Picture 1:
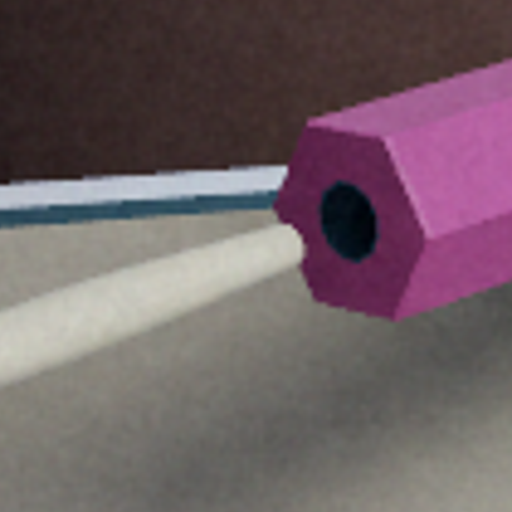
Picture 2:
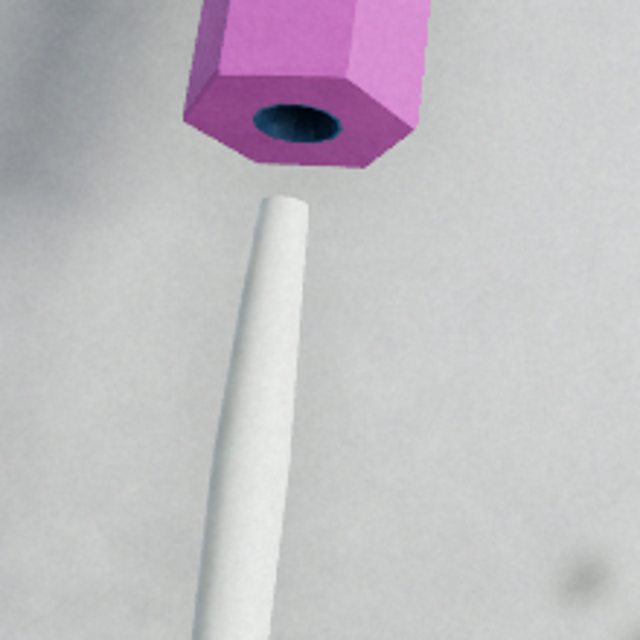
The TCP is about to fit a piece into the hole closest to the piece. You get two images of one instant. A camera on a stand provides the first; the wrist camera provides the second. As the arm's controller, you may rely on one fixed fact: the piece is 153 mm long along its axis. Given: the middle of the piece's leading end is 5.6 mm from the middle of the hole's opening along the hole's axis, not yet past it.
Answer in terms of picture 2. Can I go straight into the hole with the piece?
Yes. It's lined up and straight, so guide it straight in.
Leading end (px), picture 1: [291, 243]
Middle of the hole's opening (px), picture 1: [348, 221]
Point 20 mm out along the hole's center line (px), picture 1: [146, 288]
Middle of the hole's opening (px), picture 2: [297, 124]
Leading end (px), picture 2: [284, 199]
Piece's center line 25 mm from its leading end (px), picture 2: [237, 570]
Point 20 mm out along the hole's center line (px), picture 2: [261, 404]
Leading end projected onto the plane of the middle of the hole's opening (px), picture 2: [294, 126]
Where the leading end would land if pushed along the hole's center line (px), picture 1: [346, 225]
